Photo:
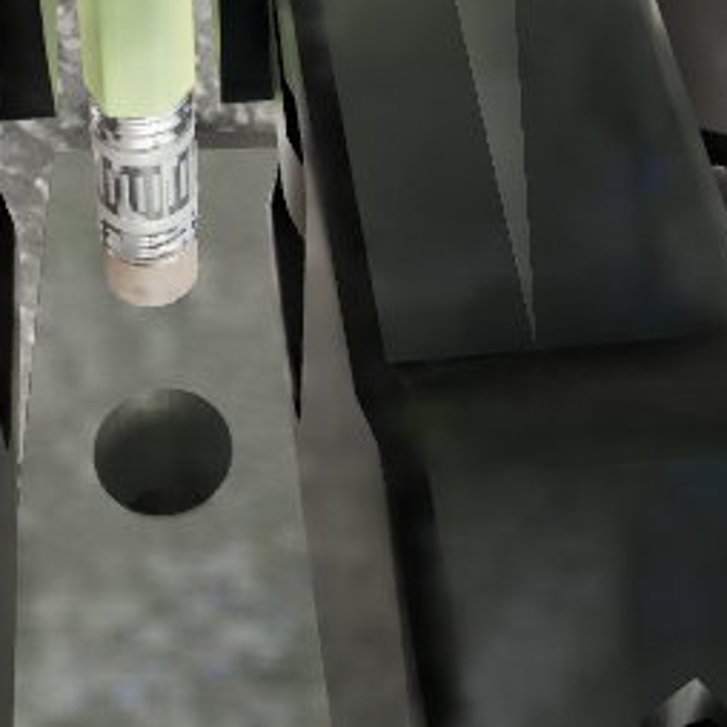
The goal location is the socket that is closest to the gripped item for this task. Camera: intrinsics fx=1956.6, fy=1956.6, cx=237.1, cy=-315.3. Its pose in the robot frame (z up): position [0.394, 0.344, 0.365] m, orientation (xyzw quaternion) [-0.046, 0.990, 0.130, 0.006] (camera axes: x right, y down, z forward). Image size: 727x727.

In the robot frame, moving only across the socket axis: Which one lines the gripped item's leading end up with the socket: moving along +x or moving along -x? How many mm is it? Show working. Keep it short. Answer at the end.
Move right ≈ -0.2 mm, along [-0.98, -0.15, -0.11]
Move to the far side ≈ 6.8 mm, along [0.16, -0.37, -0.92]
x: -0.2 × -0.98 + 6.8 × 0.16 = 1.3 mm
=> +x, 1.3 mm
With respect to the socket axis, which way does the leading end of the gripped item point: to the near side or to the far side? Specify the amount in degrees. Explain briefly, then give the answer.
Leading end at [152, 273]
20 mm back along its center line: [139, 75]
If it were straight, that would be at [137, 91]
The difference has a component of 17.2 px to the far side
At about 11.27 px/mm, that's 17.2 / 11.27 = 1.5 mm
Its back end leans asin(1.5 / 20) = 4° that way, so its leading end points to the near side
=> near side, 4°
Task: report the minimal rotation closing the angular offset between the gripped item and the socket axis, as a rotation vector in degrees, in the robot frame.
[-4, 0, 0]
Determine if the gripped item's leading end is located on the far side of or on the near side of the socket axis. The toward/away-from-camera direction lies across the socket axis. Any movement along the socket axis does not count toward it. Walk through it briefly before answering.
Leading end at [152, 273], socket at [162, 450]
Gap along the axis ≈ 34.5 mm
Pushed straight in, it lands at [171, 523]
Its miss has a component of 73.4 px to the near side
Scale that way ≈ 10.82 px/mm
Offset = 73.4 / 10.82 = 6.8 mm
=> near side
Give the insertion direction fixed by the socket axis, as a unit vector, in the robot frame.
[-0.10, 0.92, -0.38]
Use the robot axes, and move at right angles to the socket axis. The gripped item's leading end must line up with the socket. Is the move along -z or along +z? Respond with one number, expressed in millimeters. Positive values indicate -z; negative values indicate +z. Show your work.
Move right ≈ -0.2 mm, along [-0.98, -0.15, -0.11]
Move to the far side ≈ 6.8 mm, along [0.16, -0.37, -0.92]
z: -0.2 × -0.11 + 6.8 × -0.92 = -6.2 mm
=> 6.2
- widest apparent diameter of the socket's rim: 140 px
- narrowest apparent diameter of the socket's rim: 127 px
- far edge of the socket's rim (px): [158, 388]
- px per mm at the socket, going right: 11.5
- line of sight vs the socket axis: 31°
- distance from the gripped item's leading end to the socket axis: 6.8 mm
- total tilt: 4°
